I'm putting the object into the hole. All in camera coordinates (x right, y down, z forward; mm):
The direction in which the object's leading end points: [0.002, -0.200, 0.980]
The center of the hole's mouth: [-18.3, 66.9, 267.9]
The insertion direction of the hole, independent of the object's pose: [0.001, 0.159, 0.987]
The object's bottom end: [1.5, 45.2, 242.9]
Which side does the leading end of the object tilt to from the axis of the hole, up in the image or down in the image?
up

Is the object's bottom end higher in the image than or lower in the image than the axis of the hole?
higher

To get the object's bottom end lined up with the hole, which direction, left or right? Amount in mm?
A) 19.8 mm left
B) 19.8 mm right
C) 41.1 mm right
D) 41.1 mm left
A

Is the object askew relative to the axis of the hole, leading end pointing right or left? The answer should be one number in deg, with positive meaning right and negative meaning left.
0
